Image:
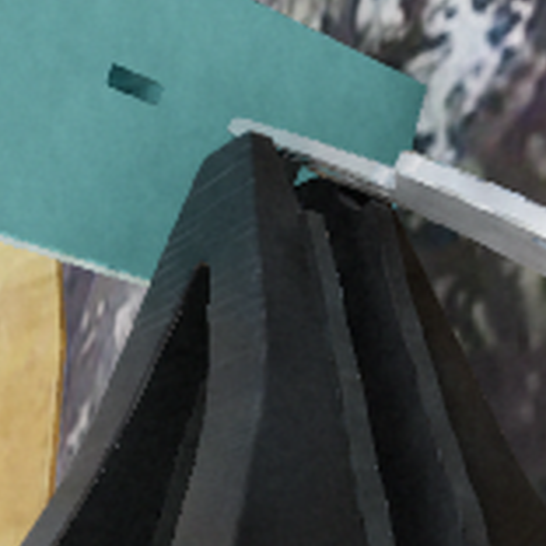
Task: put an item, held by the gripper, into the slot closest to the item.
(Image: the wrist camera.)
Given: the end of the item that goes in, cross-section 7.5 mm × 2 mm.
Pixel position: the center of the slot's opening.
(135, 85)

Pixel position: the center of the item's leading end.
(236, 129)

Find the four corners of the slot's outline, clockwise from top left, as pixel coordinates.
(112, 62), (164, 84), (157, 107), (105, 85)

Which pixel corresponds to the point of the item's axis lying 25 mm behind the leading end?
(353, 172)

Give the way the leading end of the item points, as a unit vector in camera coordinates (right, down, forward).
[-0.48, -0.15, 0.86]

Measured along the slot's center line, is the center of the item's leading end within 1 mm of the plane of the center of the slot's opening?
No

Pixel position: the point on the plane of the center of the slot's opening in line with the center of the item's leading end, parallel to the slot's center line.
(132, 126)

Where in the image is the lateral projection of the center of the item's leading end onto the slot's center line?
(239, 81)

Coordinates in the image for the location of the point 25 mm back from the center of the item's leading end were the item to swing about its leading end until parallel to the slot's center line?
(376, 132)

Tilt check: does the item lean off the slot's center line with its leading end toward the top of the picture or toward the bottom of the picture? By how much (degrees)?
9.3 deg up

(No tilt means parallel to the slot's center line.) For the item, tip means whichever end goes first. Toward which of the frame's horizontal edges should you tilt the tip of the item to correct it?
Toward the bottom edge

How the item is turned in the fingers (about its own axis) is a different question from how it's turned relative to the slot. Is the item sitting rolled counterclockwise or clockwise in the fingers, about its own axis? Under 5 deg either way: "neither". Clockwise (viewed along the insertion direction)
Clockwise

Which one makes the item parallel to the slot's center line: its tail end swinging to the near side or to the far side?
Far side

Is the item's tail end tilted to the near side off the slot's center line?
Yes

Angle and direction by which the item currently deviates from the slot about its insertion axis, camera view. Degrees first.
8.6° clockwise

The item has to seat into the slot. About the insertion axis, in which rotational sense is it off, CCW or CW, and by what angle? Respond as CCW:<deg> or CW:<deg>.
CW:8.6
